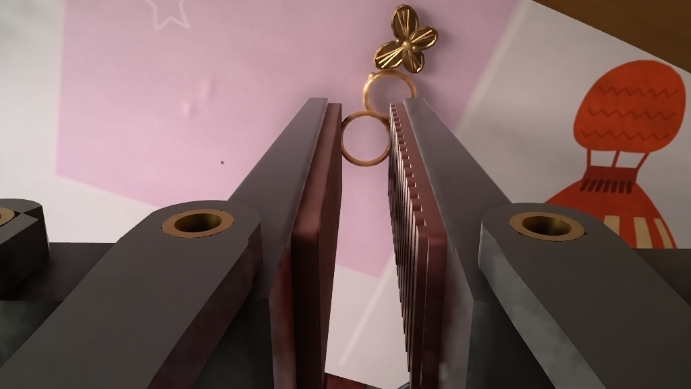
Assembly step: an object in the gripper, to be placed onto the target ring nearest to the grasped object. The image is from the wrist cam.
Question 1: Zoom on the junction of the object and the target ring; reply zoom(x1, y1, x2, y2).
zoom(280, 30, 440, 190)
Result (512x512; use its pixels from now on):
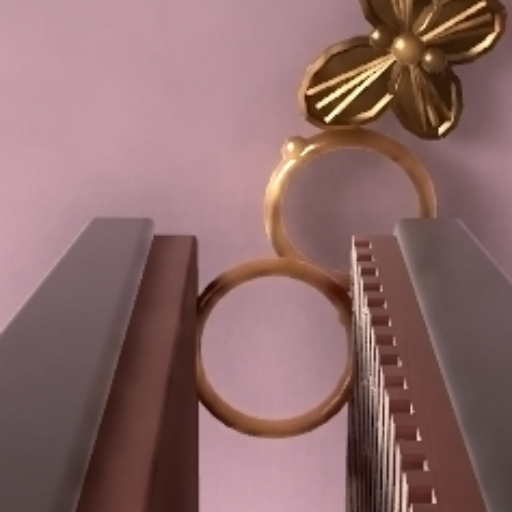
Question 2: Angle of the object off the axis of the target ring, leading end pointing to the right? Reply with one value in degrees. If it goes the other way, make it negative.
-2
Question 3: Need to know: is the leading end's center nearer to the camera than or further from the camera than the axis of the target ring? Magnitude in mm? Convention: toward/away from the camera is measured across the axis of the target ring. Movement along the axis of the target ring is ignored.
further, 5.3 mm
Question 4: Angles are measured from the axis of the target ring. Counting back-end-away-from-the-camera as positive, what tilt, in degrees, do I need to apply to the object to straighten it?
16 degrees
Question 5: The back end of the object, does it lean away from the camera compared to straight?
No
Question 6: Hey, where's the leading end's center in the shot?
(278, 343)
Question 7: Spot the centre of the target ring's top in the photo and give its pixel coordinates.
(345, 214)
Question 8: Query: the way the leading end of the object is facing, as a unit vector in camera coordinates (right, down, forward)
[0.03, -0.30, 0.95]
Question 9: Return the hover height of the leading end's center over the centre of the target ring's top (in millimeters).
11.0 mm
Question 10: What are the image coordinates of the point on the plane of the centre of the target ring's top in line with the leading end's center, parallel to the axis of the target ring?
(286, 276)
